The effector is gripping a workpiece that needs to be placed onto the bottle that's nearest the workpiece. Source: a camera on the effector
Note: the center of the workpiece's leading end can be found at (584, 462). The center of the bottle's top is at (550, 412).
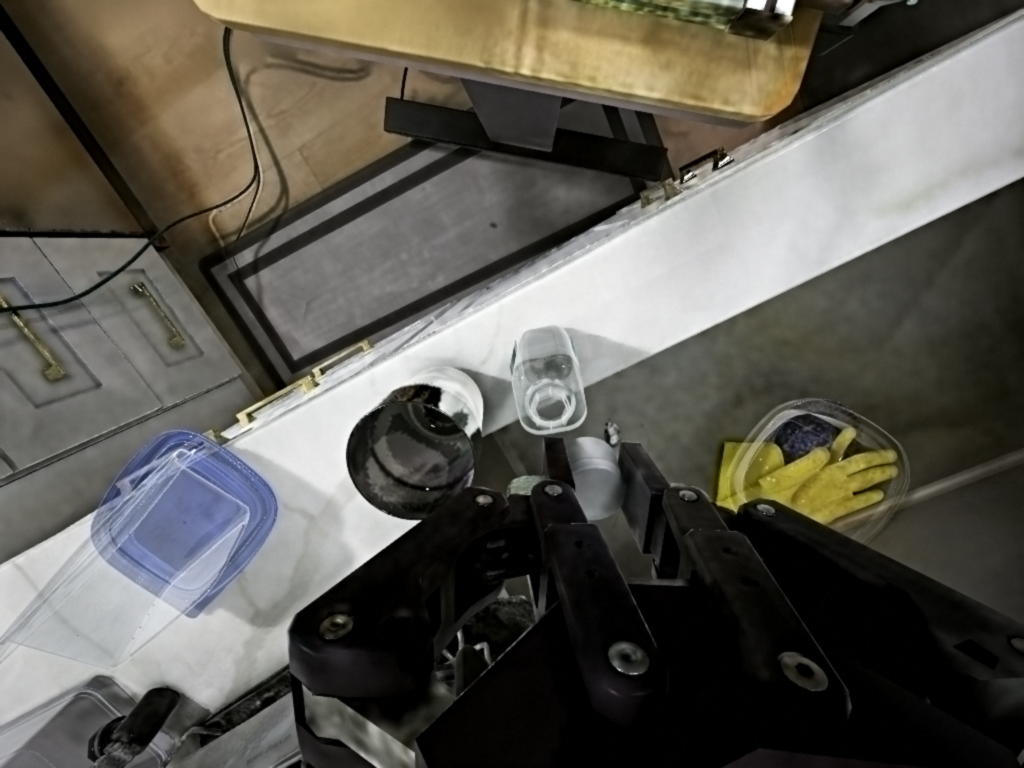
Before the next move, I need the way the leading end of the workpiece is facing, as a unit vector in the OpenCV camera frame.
[0.00, -0.44, 0.90]
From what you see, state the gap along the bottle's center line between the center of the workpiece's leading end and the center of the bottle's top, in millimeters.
38.0
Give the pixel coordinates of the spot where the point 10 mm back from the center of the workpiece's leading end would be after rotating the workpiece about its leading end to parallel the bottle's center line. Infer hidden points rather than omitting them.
(587, 475)
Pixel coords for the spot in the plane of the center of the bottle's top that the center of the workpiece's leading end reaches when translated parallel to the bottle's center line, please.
(576, 424)
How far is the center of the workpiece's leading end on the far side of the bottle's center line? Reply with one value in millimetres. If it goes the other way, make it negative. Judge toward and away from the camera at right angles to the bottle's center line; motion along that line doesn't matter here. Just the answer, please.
7.3
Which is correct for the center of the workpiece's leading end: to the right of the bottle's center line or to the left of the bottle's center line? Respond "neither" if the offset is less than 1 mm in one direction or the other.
Right
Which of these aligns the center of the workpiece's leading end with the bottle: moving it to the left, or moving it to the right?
Left
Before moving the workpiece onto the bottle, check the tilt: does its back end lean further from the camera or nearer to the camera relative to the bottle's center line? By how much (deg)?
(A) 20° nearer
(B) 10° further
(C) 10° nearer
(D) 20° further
B
